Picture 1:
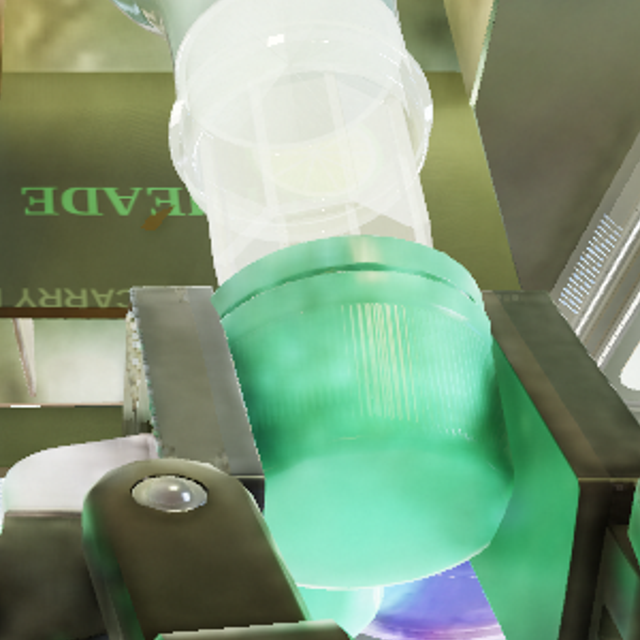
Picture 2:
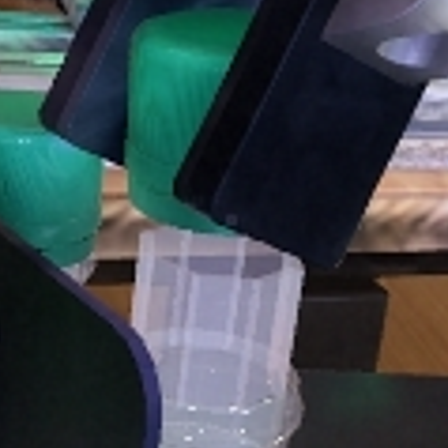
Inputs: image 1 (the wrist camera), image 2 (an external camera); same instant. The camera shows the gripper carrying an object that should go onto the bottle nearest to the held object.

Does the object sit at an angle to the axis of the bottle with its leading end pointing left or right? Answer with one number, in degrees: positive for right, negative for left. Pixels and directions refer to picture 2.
5

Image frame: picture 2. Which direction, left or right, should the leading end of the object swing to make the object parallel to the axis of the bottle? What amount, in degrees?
5° left

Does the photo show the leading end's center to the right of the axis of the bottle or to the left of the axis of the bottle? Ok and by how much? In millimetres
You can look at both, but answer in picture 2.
0 mm

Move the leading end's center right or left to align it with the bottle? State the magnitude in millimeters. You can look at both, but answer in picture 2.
0 mm

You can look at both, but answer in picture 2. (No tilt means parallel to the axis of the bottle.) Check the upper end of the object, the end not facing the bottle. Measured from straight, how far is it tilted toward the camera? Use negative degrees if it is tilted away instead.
3°

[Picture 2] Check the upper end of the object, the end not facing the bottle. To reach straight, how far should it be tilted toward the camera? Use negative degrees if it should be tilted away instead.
-3°
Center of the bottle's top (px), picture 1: (325, 272)
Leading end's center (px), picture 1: (338, 323)
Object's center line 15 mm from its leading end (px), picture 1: (357, 464)
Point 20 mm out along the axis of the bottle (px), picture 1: (356, 440)
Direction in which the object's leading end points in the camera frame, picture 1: [0.00, -0.82, 0.58]
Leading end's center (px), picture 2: (232, 198)
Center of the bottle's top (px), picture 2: (221, 250)
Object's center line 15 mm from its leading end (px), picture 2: (238, 78)
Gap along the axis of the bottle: 7 mm
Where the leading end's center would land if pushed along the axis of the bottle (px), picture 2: (225, 250)
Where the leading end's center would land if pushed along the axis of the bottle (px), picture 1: (328, 268)
